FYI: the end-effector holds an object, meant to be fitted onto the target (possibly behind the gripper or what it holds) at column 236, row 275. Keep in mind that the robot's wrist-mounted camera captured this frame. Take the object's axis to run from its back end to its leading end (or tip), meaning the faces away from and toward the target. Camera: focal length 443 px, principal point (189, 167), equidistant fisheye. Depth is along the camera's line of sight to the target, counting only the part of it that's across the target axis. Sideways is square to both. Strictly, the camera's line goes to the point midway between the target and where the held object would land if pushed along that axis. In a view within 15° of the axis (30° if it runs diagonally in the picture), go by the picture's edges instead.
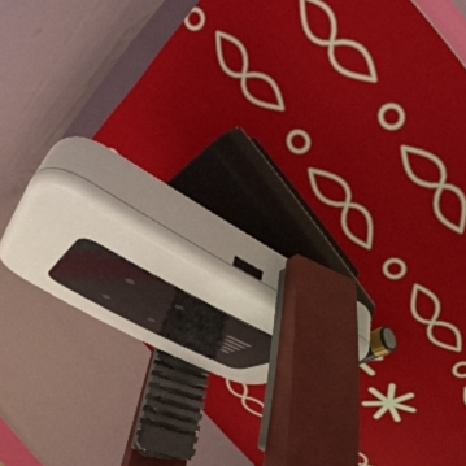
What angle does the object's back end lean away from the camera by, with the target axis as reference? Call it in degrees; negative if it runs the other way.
15

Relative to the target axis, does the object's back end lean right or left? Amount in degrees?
right, 24 degrees

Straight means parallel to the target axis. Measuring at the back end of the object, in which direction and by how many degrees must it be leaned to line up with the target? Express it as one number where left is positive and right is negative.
+24°

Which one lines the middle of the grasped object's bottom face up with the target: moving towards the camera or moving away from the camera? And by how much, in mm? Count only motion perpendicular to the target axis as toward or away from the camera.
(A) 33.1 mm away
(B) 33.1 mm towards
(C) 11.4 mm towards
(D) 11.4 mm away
D

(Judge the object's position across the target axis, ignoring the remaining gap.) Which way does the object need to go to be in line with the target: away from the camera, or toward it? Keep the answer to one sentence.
It needs to go away from the camera.

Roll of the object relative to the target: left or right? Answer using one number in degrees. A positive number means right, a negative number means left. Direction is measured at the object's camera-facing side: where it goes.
-2

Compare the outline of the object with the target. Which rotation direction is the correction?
Clockwise
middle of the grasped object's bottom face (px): (188, 273)
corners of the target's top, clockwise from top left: (124, 219), (215, 138), (365, 335), (250, 378)
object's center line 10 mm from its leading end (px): (178, 304)
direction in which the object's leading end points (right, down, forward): [0.25, -0.70, 0.66]
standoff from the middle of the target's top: 26.2 mm
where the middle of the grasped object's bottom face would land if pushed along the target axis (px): (230, 233)
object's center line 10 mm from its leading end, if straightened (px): (168, 291)
